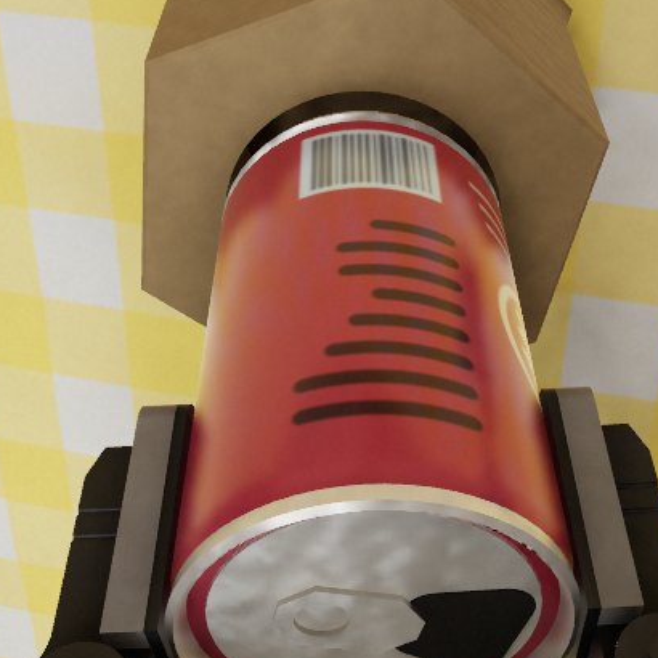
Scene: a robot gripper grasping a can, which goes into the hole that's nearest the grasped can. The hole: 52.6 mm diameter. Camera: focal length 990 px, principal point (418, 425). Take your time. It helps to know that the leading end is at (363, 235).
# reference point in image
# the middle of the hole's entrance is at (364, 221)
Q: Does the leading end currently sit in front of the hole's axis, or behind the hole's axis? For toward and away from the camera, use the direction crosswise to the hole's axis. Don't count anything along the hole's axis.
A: in front
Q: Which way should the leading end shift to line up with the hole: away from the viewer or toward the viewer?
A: away
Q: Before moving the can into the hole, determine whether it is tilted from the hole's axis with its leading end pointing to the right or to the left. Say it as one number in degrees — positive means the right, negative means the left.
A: -1
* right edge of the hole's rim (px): (500, 221)
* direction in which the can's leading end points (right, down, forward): [-0.06, -0.71, 0.70]
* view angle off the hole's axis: 33 degrees
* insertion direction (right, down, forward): [-0.04, -0.70, 0.71]
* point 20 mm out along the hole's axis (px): (364, 283)
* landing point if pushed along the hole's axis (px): (362, 205)
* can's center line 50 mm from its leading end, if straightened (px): (364, 427)
